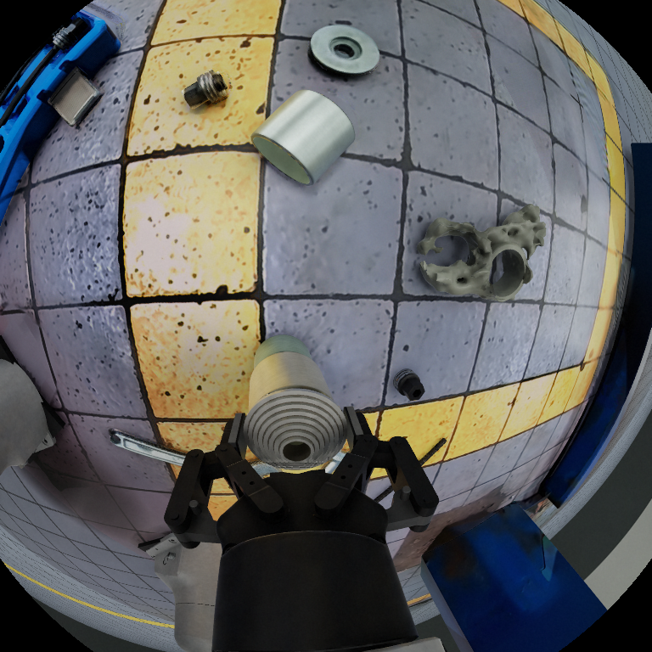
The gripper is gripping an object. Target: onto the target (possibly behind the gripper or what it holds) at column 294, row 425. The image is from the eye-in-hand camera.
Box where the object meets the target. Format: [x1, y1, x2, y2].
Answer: [210, 330, 380, 500]
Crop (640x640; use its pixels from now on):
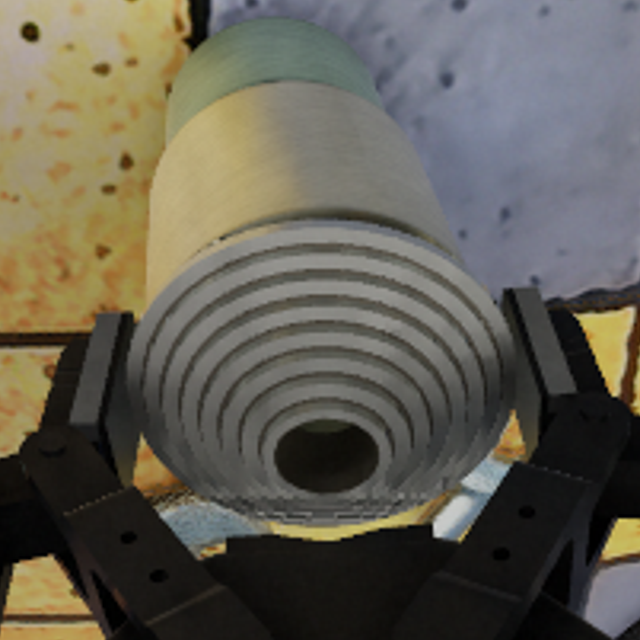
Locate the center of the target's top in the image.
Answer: (318, 359)
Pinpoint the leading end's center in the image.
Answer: (322, 384)
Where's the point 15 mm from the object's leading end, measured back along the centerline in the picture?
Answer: (325, 435)
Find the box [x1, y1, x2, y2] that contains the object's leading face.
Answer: [129, 218, 513, 515]
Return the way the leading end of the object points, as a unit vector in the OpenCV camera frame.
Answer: [-0.12, -0.30, 0.95]
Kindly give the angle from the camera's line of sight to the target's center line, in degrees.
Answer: 39.7
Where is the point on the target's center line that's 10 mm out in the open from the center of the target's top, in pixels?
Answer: (325, 392)
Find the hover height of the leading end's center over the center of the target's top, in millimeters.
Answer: 7.5
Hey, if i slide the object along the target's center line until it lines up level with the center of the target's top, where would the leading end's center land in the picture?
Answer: (317, 360)
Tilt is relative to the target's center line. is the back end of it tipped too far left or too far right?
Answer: left
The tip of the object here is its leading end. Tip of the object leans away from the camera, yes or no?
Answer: Yes
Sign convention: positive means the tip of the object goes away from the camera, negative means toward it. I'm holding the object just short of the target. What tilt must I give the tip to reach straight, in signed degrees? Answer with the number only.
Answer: -2.0
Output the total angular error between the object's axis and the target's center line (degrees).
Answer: 5.6
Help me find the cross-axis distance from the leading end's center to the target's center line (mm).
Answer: 0.2
